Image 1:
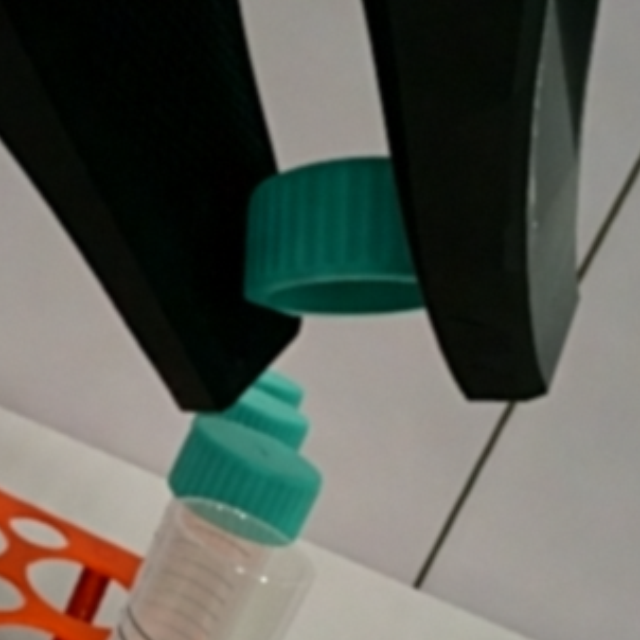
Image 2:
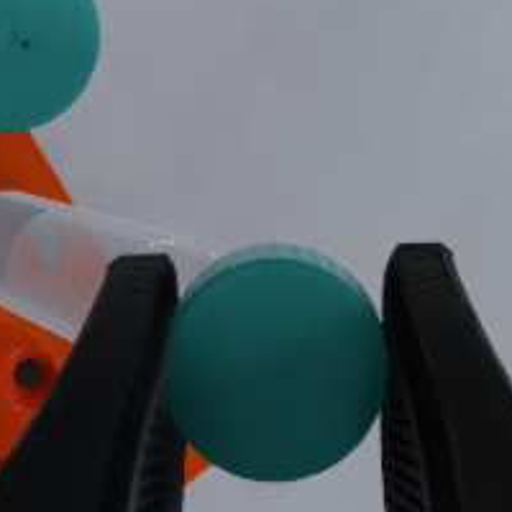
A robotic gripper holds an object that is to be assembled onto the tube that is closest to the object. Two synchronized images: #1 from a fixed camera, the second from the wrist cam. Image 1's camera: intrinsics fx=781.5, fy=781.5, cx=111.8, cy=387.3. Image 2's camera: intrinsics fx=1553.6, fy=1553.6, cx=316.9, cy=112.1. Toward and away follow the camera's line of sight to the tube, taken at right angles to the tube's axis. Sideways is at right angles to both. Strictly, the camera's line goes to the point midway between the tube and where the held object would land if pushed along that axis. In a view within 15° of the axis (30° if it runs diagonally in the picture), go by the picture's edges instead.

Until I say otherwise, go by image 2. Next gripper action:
Swing the object's tail end 10° toward the top of the picture and 25° to the far side, pivoting on its leading end. Then push it straight on.

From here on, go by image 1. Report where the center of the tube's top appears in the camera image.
(242, 538)

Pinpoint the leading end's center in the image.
(355, 299)

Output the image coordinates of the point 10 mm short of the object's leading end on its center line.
(357, 199)

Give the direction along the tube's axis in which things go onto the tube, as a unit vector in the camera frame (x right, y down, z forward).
[-0.37, 0.90, 0.24]

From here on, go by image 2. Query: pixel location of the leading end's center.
(275, 350)

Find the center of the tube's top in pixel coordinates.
(169, 307)

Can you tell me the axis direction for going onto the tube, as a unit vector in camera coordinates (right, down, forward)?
[-0.47, -0.05, 0.88]

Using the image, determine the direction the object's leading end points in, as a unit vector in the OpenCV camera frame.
[-0.02, -0.03, 1.00]

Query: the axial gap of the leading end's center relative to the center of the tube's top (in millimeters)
27.3

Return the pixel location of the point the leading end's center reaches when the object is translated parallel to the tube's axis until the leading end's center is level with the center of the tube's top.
(168, 307)

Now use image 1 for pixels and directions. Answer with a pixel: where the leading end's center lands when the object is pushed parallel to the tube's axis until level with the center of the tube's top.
(241, 537)
